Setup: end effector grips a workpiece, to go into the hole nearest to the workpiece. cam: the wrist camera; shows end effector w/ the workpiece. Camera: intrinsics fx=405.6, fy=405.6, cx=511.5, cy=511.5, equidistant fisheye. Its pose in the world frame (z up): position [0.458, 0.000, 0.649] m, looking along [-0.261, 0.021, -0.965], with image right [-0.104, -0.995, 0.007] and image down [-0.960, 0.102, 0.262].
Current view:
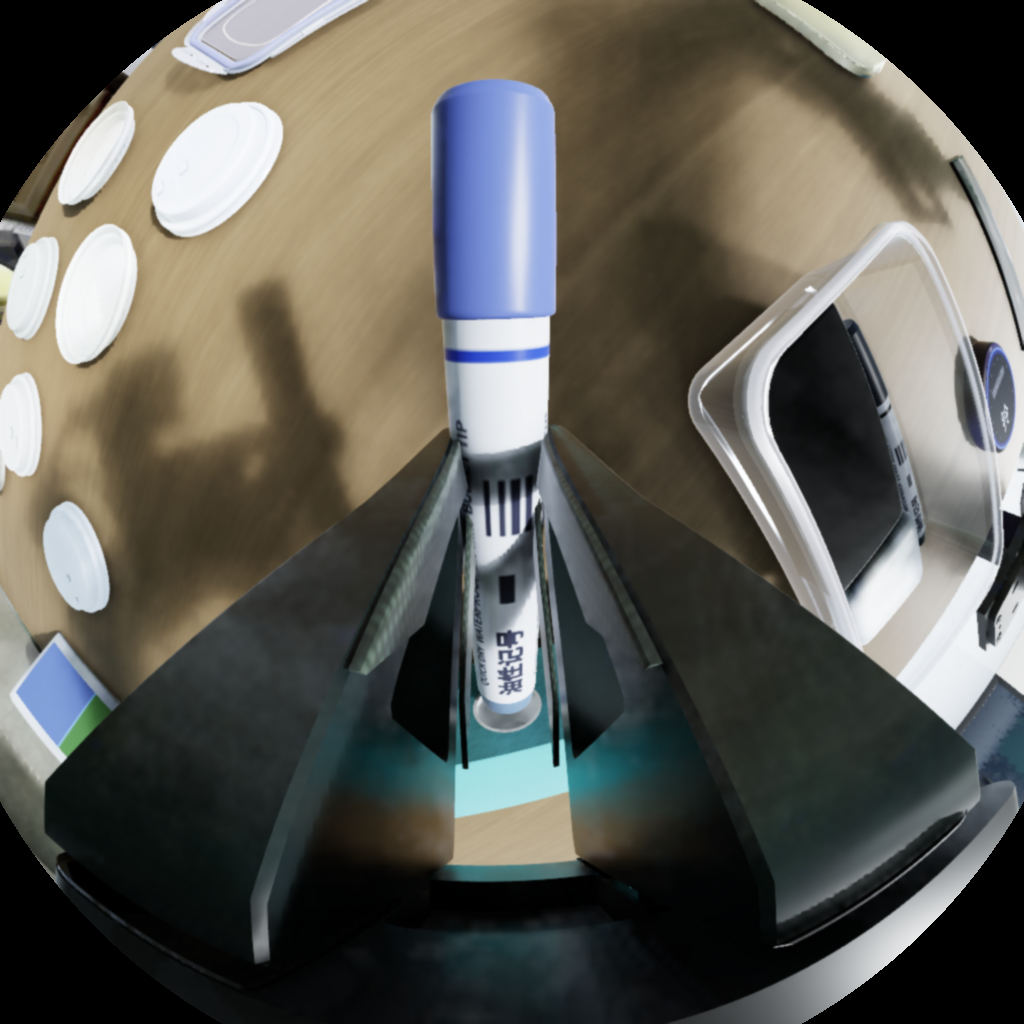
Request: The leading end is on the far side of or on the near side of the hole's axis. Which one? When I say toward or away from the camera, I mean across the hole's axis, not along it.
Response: Far side
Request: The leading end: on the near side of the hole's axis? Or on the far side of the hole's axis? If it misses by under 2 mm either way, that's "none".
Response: Far side
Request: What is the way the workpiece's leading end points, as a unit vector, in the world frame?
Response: [-0.96, 0.08, -0.28]
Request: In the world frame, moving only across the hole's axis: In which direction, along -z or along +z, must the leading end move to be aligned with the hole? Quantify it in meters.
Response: +z, 0.0030 m
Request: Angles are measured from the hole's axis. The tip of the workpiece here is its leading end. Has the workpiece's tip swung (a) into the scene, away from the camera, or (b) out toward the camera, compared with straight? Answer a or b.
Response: a
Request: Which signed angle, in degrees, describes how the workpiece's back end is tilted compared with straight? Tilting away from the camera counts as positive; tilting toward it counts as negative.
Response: -2°
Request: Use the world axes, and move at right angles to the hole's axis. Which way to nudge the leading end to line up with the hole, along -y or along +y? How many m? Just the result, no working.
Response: +y, 0.0001 m
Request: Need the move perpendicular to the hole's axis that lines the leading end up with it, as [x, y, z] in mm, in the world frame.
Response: [-0.8, 0.1, 3.0]
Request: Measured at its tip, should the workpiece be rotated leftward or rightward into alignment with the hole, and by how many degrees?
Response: Rightward, 5°
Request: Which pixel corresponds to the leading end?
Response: x=506, y=696
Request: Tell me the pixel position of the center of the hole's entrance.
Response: x=507, y=705
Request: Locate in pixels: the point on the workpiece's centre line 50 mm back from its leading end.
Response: x=501, y=576
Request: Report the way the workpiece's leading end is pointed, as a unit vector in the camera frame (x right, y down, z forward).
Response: [0.01, 0.85, 0.52]
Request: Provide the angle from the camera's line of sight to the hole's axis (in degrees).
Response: 32°
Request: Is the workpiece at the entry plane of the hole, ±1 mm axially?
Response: Yes
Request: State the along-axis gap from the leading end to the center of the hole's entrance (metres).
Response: 0.0007 m
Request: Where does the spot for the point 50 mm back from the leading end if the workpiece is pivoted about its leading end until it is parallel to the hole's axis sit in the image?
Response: x=483, y=575
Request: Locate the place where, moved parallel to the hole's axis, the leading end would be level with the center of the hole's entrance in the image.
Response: x=507, y=697
